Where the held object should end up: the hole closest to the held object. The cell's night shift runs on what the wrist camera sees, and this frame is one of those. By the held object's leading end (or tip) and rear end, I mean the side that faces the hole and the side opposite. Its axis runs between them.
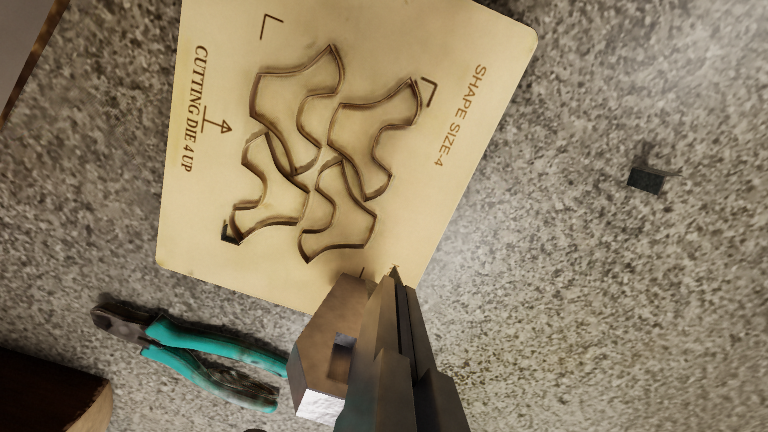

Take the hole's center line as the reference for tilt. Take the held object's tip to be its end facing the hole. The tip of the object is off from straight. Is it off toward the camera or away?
toward

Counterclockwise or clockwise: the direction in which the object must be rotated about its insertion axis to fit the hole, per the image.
clockwise

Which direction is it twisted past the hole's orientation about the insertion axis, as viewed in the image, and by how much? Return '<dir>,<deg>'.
counterclockwise,5

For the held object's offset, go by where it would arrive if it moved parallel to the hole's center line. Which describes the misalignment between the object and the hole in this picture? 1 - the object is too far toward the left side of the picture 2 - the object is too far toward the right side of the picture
2

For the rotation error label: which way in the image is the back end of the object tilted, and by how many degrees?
Right, 5°

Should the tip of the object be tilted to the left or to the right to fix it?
The tip should be tilted to the right.
